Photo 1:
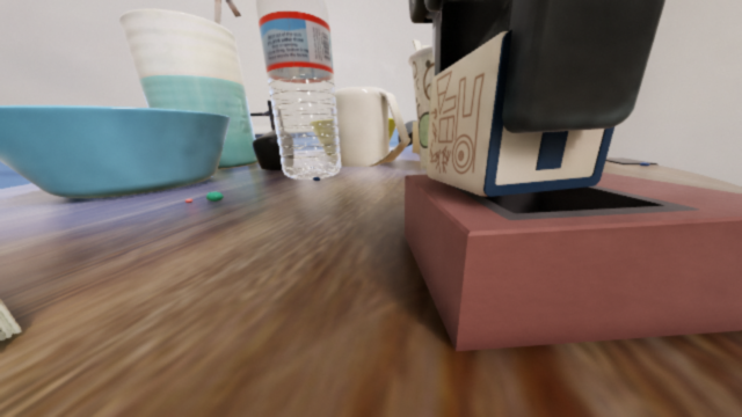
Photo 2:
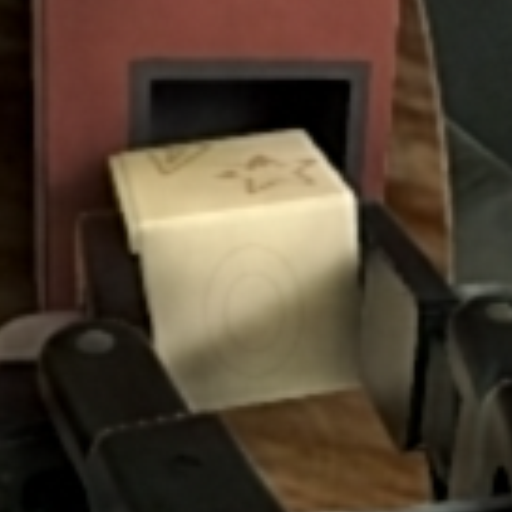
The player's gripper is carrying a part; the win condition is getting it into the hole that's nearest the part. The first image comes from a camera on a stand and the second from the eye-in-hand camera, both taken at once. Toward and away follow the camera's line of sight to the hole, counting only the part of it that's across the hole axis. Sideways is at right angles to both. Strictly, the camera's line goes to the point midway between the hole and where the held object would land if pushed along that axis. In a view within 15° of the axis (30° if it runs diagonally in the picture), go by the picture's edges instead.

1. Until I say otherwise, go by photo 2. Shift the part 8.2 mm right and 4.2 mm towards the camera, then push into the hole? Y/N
No. Roll the part 8° clockwise, as seen from its back end. Then make that move, and slide it straight in.

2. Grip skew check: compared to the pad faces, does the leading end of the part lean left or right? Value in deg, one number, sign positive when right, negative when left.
1

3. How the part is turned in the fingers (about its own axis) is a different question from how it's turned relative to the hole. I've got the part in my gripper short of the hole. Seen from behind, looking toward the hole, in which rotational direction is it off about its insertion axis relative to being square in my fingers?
Counter-clockwise

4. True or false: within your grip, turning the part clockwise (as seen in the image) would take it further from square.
False

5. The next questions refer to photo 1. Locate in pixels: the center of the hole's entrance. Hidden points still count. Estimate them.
[534, 190]

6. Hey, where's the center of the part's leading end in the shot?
[495, 181]

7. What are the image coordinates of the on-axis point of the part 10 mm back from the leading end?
[499, 144]

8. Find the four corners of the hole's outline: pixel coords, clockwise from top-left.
[452, 181], [545, 177], [669, 205], [515, 213]

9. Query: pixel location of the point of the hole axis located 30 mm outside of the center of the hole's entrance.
[559, 60]

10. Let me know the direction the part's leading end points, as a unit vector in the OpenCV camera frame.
[0.05, 0.96, 0.28]

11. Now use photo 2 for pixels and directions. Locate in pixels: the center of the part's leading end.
[217, 227]

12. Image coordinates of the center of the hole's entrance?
[248, 175]

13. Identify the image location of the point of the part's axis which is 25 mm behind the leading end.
[247, 300]

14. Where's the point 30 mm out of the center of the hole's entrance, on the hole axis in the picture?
[298, 255]

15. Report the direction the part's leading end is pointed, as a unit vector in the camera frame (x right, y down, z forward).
[-0.03, -0.33, 0.94]

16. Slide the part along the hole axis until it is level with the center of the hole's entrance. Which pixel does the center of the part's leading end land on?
[214, 223]

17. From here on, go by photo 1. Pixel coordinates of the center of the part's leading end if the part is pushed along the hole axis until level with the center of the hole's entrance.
[495, 187]
